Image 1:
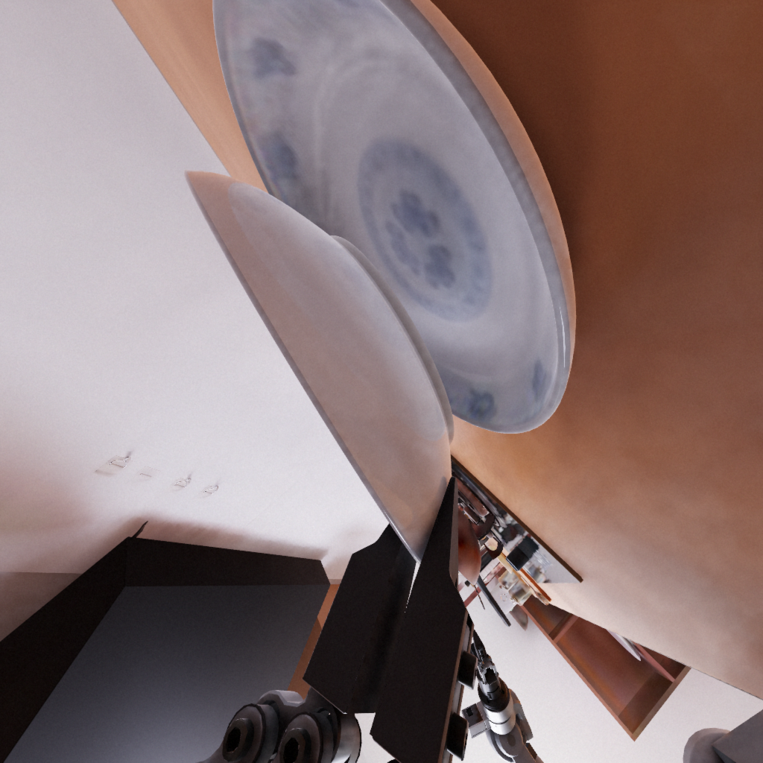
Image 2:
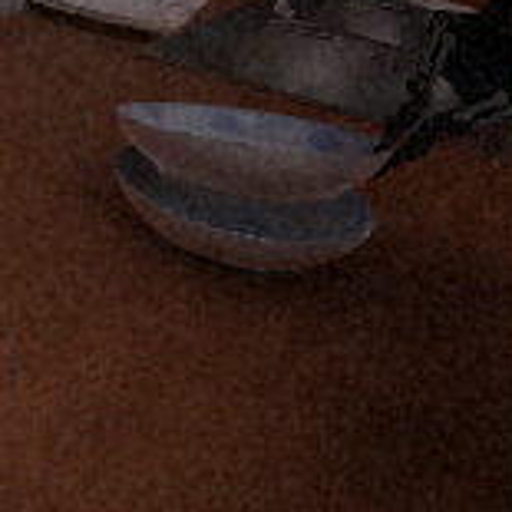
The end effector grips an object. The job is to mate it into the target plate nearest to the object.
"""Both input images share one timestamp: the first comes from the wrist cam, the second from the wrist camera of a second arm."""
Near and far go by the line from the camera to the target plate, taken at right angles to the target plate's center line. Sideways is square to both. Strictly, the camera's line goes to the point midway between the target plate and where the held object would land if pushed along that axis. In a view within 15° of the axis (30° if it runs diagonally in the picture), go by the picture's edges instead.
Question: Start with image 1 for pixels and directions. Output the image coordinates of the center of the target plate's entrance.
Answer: [371, 287]
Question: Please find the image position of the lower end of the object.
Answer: [383, 350]
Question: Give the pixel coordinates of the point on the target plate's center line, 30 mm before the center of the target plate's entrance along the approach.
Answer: [326, 323]
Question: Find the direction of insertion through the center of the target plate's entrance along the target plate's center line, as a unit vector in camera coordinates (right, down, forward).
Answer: [0.75, -0.65, 0.14]
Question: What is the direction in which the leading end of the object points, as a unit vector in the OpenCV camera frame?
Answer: [0.85, -0.51, 0.16]
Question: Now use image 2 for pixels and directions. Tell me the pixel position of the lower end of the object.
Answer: [247, 184]
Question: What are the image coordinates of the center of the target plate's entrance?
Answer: [246, 186]
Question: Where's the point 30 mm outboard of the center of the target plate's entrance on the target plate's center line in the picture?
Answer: [254, 148]
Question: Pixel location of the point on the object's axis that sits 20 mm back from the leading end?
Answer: [250, 156]
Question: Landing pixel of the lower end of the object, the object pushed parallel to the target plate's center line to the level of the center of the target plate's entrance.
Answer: [243, 201]
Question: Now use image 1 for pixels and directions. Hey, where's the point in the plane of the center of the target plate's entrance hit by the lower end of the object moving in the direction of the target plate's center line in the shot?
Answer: [399, 336]
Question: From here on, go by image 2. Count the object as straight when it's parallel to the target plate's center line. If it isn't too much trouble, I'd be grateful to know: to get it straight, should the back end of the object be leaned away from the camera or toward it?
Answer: Toward
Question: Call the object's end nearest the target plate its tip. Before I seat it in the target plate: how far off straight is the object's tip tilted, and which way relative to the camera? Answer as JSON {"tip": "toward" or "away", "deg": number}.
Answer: {"tip": "toward", "deg": 9}
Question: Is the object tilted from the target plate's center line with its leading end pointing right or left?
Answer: right
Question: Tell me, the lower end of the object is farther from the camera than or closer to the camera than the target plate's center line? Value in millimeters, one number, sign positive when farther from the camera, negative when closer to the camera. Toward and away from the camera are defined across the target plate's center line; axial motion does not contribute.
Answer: -33.6
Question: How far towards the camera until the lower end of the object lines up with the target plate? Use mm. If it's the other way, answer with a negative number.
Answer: -33.6
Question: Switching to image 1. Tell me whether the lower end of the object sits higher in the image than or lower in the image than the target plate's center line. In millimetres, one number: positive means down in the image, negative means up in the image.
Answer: 30.5
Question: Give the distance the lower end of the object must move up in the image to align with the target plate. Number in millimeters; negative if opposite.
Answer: 30.5
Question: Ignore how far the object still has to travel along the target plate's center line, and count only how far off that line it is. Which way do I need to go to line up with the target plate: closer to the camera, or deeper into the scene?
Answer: Closer to the camera.
